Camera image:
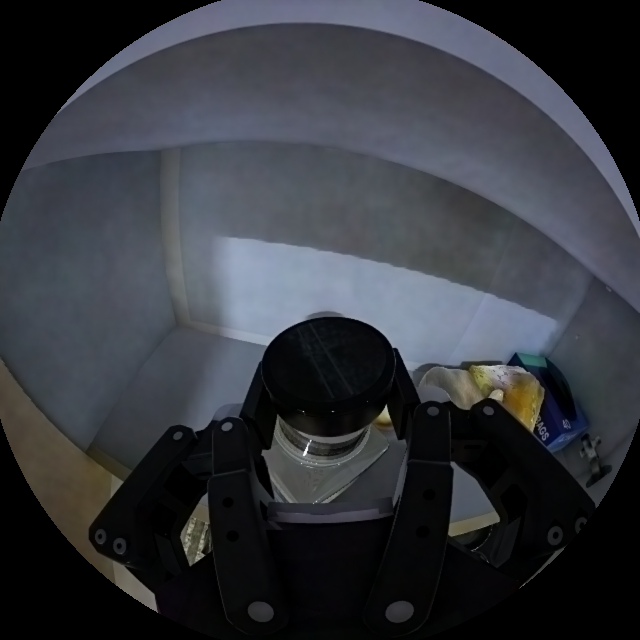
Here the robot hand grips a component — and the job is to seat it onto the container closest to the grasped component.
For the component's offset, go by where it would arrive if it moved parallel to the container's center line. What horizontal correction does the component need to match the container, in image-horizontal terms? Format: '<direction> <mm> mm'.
right 1.4 mm

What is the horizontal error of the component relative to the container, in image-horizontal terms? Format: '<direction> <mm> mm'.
left 1.4 mm

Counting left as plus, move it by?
-1.4 mm

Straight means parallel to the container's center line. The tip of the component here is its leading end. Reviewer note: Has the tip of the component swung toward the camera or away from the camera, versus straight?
The tip has swung 4° away from the camera.

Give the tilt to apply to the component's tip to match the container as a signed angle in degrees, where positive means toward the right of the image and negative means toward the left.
-14°
